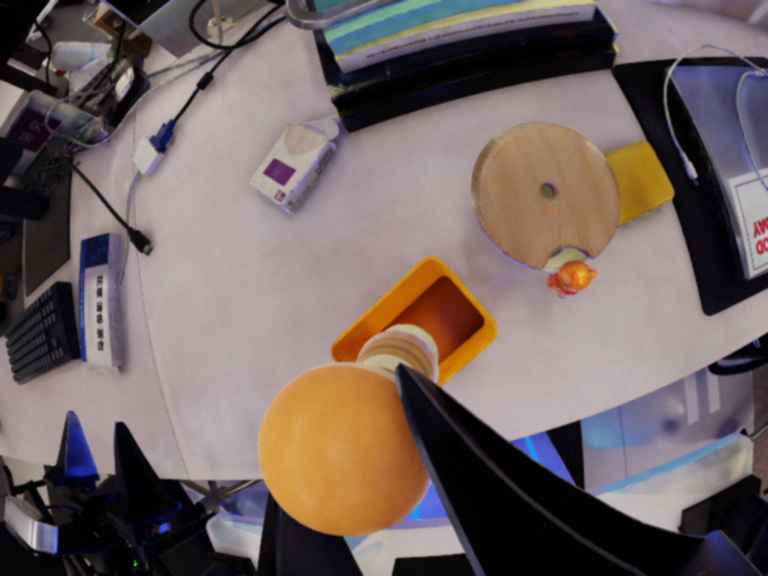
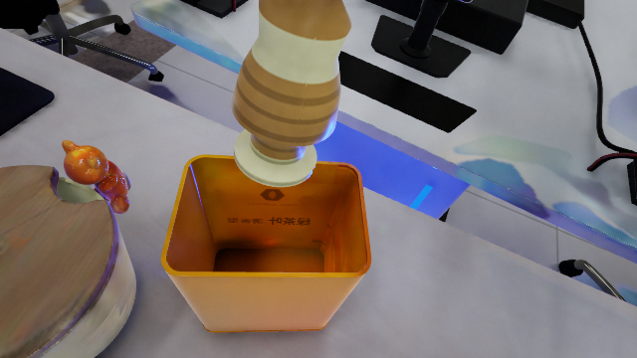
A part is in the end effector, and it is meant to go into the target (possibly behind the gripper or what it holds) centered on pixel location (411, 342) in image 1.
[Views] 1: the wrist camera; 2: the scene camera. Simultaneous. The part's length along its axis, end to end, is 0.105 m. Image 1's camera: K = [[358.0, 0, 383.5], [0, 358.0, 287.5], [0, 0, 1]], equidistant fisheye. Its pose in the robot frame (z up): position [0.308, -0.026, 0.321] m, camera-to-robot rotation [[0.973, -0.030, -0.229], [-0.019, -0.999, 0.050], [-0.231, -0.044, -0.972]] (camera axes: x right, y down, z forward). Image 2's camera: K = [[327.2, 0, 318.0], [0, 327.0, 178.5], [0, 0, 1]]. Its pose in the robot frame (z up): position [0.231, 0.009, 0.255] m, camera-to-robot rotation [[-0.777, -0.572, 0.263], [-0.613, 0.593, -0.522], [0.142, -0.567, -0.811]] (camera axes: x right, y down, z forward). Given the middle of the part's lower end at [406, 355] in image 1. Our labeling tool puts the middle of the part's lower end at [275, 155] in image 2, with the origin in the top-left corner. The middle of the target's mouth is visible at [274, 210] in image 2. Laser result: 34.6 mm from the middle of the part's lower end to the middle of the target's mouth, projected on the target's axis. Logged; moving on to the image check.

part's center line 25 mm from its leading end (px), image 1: [394, 373]
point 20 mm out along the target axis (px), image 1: [404, 346]
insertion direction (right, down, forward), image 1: [0.23, 0.04, 0.97]
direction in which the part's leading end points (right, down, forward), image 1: [0.24, -0.11, 0.97]
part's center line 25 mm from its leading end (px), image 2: [287, 99]
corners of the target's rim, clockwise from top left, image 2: [189, 156], [356, 165], [371, 273], [162, 271]
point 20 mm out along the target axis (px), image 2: [275, 186]
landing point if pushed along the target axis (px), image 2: [272, 203]
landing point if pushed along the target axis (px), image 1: [416, 346]
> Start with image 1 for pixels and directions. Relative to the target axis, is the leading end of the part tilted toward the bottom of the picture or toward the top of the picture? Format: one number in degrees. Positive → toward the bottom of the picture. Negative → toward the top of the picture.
-9
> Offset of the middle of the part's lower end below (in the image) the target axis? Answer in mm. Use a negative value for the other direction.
2.5
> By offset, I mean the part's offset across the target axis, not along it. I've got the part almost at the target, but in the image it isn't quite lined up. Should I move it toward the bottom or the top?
top
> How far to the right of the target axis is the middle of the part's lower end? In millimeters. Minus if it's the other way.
3.2
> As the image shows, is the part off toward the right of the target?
Yes
